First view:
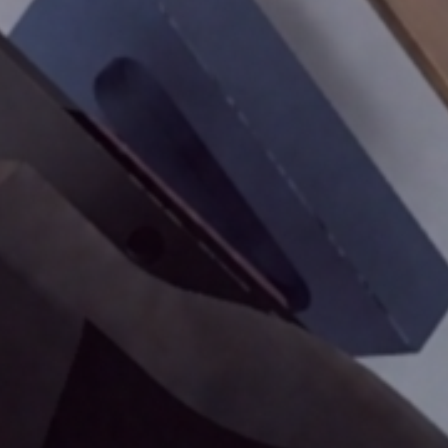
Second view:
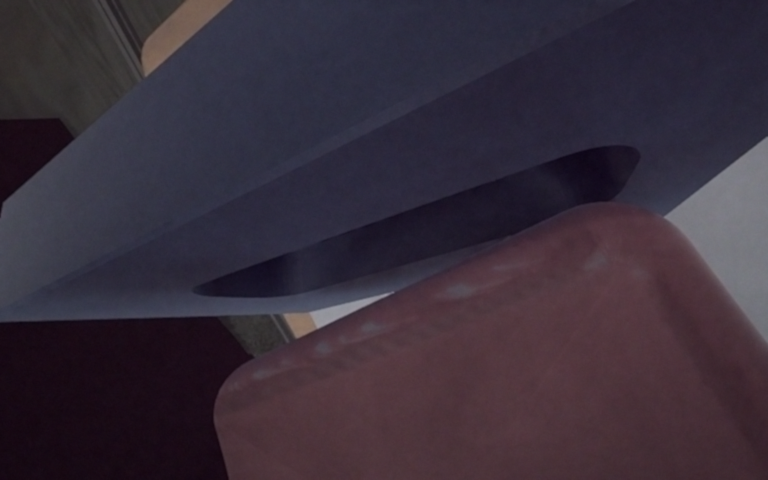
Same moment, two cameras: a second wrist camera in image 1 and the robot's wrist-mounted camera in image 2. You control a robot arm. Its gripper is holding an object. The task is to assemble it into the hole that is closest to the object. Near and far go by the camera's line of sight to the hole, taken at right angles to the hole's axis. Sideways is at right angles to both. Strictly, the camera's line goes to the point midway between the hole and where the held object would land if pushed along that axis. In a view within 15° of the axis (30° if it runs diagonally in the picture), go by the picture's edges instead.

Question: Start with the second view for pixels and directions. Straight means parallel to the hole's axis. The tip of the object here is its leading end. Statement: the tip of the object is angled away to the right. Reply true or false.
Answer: false
